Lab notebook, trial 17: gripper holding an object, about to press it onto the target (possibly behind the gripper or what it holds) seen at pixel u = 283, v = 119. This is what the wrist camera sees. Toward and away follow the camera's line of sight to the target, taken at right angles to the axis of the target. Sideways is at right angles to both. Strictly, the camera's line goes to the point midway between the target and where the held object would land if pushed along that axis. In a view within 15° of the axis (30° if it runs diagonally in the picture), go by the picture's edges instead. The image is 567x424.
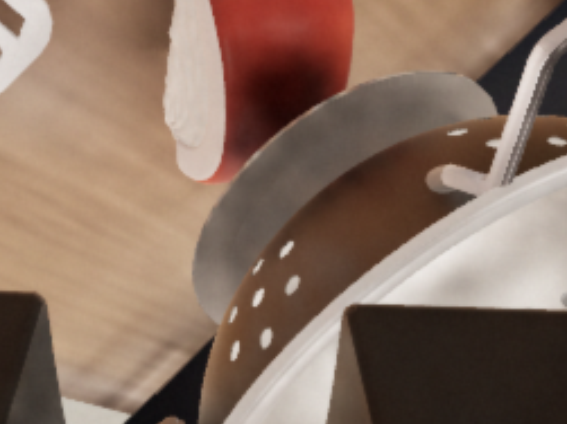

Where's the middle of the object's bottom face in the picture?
(351, 207)

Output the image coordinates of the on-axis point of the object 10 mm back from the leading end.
(384, 253)

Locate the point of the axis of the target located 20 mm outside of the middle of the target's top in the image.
(341, 199)

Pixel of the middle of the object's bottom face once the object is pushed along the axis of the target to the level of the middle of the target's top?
(293, 129)

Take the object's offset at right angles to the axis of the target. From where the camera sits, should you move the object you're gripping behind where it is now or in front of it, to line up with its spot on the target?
In front

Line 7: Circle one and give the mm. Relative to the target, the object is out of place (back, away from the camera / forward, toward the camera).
Back, away from the camera, 4.2 mm

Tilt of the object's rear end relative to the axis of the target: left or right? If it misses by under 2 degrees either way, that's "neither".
neither
